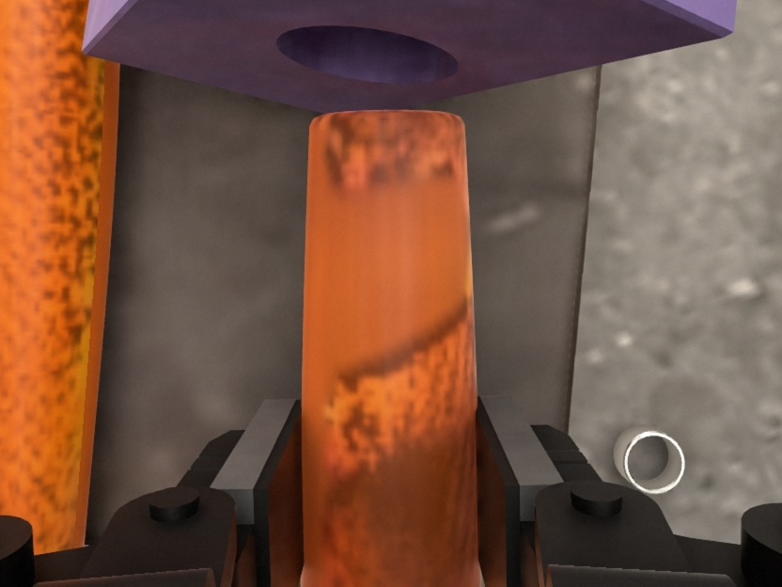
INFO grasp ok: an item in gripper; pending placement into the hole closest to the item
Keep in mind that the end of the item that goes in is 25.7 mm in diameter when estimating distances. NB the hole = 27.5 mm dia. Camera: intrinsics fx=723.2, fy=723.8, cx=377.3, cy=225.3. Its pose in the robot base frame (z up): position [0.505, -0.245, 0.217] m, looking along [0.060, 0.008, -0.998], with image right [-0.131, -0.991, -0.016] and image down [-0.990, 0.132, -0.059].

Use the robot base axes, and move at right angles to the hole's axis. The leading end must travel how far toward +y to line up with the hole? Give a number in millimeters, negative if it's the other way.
4
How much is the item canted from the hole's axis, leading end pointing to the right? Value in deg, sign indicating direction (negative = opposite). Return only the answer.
-8
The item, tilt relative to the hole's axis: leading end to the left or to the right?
Left
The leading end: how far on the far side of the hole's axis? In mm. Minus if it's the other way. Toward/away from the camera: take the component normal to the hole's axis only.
-3
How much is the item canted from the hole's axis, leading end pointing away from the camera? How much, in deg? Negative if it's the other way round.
-8
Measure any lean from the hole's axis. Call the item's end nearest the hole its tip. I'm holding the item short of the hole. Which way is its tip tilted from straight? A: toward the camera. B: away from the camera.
A
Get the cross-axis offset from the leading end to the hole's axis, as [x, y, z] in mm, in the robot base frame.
[1.0, 3.9, -2.5]
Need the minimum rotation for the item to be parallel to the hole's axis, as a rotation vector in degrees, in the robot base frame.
[2, 8, -8]
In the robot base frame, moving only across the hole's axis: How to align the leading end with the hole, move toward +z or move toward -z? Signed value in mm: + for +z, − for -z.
-3
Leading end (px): [386, 115]
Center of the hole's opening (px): [367, 57]
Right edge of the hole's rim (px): [457, 70]
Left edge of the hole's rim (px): [276, 45]
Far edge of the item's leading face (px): [383, 120]
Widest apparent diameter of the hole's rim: 184 px
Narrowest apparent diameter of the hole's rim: 52 px
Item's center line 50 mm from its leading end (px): [389, 447]
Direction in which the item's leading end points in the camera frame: [-0.01, -1.00, -0.08]
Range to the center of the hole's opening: 11.2 cm
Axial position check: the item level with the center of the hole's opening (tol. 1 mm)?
No
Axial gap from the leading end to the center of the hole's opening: 9 mm
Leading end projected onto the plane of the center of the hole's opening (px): [394, 56]
